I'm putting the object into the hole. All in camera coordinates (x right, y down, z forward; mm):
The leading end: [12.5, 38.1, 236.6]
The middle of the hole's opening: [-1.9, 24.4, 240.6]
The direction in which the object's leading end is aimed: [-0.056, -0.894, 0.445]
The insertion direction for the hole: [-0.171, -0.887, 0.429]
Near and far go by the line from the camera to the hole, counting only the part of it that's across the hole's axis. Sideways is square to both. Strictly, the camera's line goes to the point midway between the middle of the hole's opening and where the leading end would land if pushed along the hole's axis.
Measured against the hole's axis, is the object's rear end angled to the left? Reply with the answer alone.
yes
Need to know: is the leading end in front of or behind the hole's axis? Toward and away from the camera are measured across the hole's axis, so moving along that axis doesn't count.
behind
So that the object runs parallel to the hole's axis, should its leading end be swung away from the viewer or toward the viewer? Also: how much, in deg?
1° toward
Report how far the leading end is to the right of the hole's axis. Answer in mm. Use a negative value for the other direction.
11.6
